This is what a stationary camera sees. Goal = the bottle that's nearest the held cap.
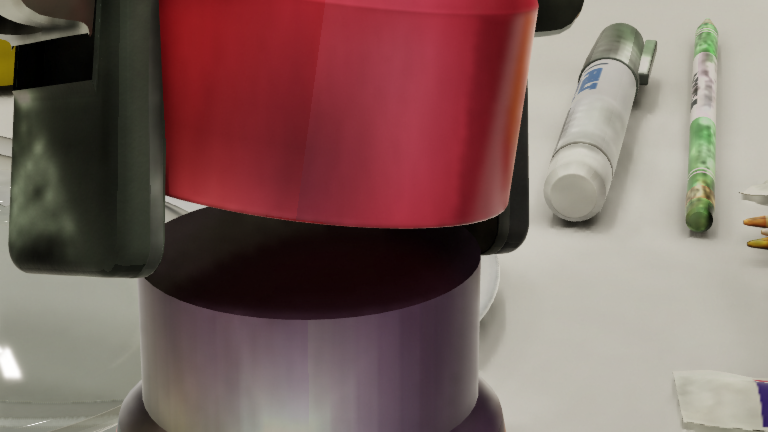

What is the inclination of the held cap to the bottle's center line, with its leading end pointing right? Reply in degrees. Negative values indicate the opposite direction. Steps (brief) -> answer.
Leading end at (299, 176)
20 mm back along its center line: (320, 11)
If it were straight, that would be at (297, 14)
The difference has a component of 23.9 px right
At about 8.53 px/mm, that's 23.9 / 8.53 = 2.8 mm
Its top leans asin(2.8 / 20) = 8° that way, so its leading end points left
So: -8

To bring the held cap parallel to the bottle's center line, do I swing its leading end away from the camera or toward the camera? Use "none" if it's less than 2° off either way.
Away
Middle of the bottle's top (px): (308, 252)
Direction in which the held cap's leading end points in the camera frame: [-0.13, 0.97, 0.21]
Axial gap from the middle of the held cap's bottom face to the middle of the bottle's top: 9.8 mm
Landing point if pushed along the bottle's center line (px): (300, 252)
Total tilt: 11°
